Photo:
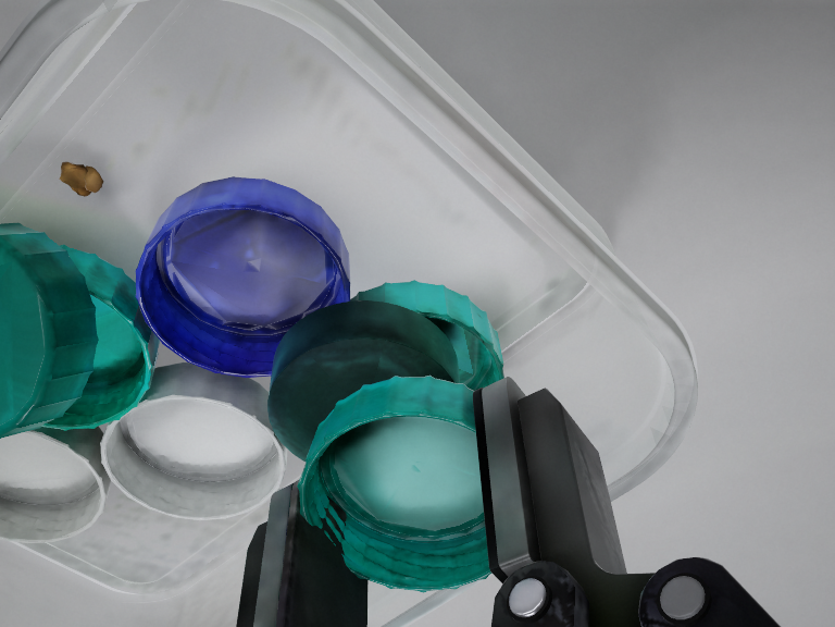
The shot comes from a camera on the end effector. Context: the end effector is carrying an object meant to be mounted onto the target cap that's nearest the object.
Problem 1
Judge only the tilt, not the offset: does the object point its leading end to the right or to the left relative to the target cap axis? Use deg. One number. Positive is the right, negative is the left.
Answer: 6
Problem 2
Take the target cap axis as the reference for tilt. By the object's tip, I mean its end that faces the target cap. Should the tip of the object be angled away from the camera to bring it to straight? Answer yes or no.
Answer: no
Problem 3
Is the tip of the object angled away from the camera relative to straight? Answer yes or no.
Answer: yes
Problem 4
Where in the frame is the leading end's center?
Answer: x=420, y=462
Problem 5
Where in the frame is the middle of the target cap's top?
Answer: x=364, y=412
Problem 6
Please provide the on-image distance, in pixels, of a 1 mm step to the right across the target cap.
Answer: 5.2
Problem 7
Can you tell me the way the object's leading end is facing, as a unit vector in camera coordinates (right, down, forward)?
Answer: [0.08, -0.49, 0.87]
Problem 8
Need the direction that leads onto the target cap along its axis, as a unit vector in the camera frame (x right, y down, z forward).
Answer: [-0.03, -0.61, 0.79]
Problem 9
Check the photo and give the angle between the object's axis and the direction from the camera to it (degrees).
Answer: 39°
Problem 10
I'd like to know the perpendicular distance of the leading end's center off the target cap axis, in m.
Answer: 0.0104 m
